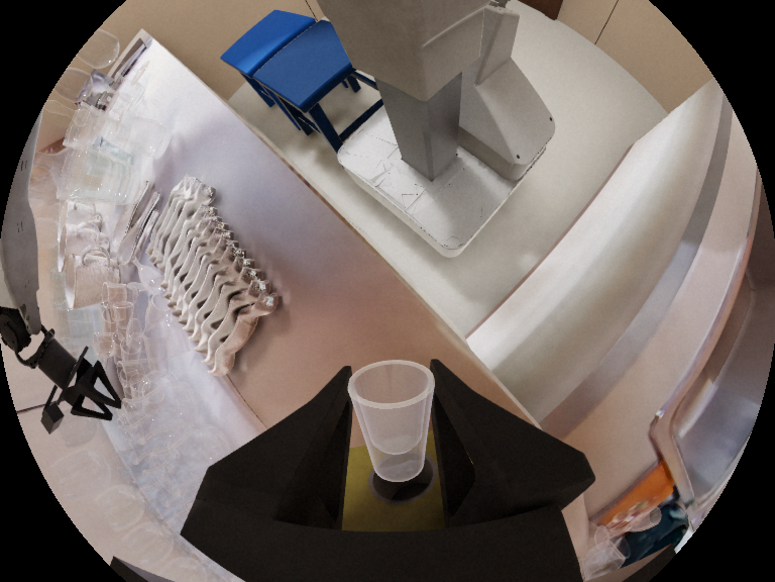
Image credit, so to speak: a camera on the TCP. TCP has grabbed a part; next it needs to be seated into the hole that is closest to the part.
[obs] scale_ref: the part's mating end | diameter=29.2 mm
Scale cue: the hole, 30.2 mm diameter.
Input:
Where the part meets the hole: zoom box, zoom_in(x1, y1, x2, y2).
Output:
zoom_in(310, 340, 530, 560)
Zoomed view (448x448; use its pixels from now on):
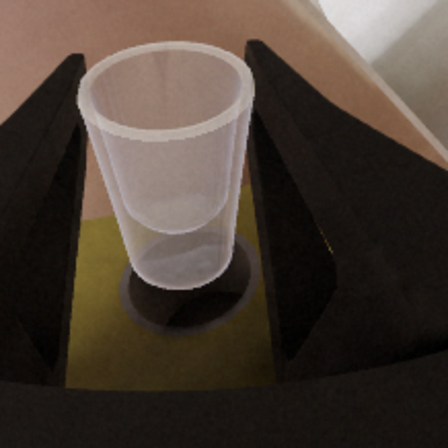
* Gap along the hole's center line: 5.7 mm
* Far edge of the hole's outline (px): [170, 237]
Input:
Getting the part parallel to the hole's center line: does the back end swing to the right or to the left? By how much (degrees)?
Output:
Left, 11°
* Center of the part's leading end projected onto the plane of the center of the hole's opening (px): [186, 265]
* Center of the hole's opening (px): [188, 276]
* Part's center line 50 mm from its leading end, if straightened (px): [114, 95]
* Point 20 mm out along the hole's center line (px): [166, 227]
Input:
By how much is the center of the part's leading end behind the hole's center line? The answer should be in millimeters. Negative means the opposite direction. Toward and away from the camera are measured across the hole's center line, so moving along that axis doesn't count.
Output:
3.6
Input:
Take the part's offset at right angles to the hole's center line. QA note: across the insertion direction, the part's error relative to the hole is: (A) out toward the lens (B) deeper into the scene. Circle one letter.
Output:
B
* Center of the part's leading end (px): [181, 253]
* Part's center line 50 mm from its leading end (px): [165, 85]
